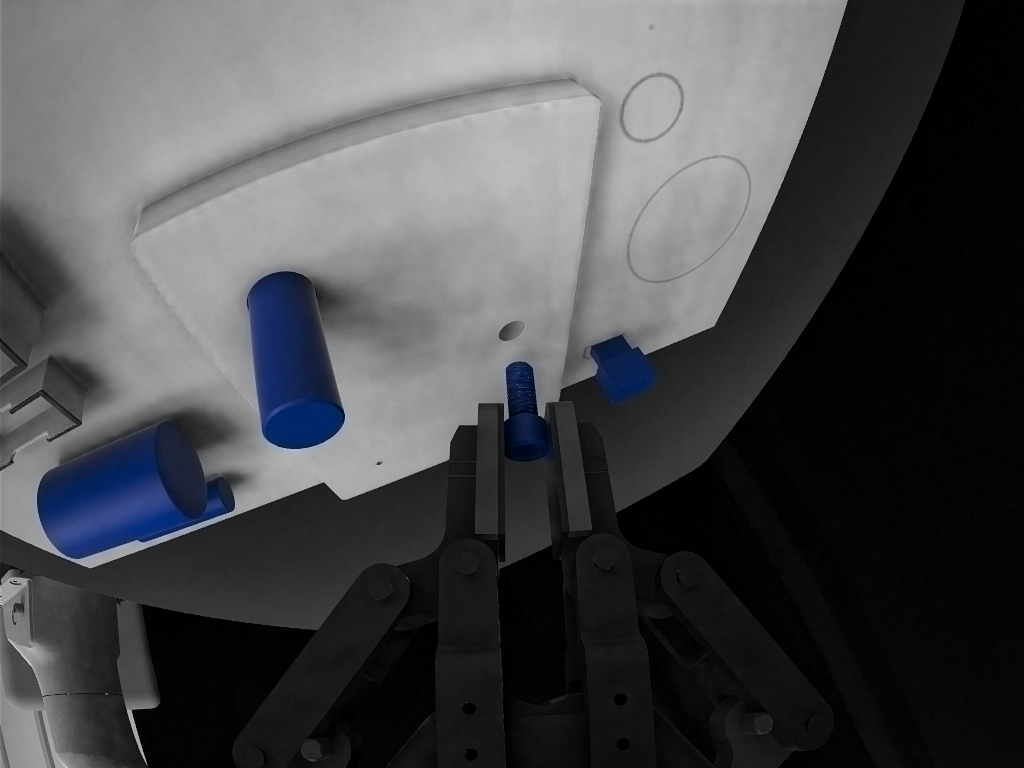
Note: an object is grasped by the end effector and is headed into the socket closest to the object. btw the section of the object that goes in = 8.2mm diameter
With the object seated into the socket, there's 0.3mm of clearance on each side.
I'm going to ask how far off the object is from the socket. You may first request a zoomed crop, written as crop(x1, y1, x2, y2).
crop(430, 280, 610, 460)
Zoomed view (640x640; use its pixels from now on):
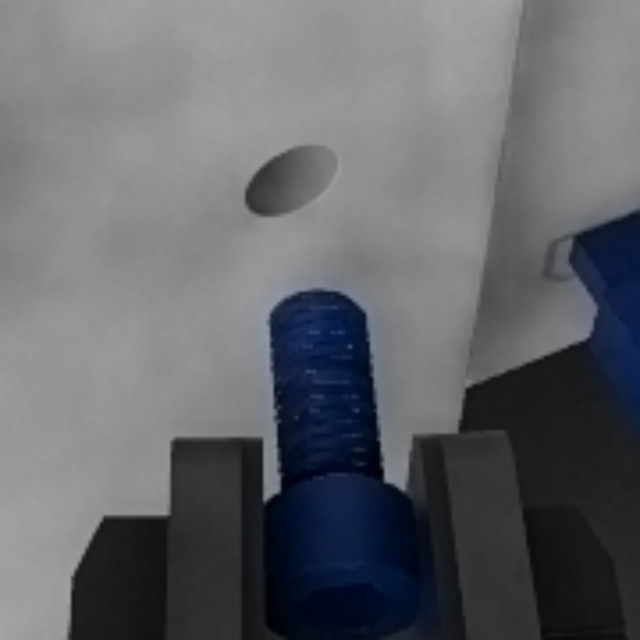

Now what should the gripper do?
Tilt the object's tail end 18° to the right and 12° further from the camera, pivoting on its leading end. Shift the object 4.0 mm to the right and 1.5 mm further from the camera. Then slide it straight in.

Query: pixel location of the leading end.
(317, 318)

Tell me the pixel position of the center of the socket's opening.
(293, 182)

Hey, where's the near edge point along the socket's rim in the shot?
(279, 156)

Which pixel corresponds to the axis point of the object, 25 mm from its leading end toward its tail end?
(340, 575)

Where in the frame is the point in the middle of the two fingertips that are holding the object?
(341, 578)

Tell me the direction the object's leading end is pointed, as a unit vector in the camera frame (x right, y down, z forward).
[-0.06, -0.79, 0.61]

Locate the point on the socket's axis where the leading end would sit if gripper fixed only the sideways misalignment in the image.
(363, 303)

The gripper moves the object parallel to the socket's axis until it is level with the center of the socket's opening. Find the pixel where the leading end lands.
(249, 196)
